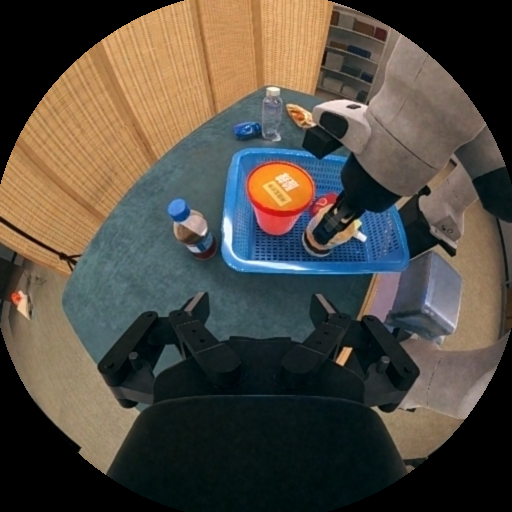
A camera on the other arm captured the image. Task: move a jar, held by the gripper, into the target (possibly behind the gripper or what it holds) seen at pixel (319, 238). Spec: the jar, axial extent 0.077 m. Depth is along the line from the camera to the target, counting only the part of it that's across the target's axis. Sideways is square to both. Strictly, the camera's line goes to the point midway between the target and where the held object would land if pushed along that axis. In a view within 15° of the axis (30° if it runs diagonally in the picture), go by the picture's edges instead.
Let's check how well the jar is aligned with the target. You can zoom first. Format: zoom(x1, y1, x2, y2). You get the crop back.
zoom(270, 160, 370, 260)
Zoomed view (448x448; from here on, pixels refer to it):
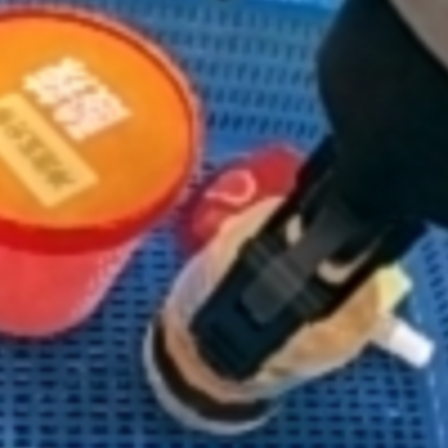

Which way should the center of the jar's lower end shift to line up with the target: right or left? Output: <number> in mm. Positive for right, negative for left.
3.3

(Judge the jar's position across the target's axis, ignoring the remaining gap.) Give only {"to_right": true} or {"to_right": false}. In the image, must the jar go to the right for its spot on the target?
{"to_right": true}

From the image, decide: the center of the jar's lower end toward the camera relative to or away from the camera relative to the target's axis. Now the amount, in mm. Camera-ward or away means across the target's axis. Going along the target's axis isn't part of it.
Hard to tell from this view: somewhere between 2.0 mm toward and 8.0 mm away. A closer look or another angle would help.

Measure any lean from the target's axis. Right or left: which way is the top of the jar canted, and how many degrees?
Right, 11 degrees

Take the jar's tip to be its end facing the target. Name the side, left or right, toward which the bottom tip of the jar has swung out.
left
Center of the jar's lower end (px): [228, 331]
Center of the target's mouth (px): [223, 351]
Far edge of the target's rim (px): [256, 303]
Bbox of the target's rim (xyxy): [155, 288, 289, 418]
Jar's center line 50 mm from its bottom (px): [284, 293]
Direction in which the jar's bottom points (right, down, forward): [-0.11, 0.18, 0.98]
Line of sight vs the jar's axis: 32°
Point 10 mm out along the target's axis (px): [230, 342]

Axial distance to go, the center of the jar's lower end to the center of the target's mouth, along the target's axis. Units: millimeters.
Can't tell exactly at this size: probably 0 to 25 mm. A closer look would help.
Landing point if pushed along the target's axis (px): [219, 345]
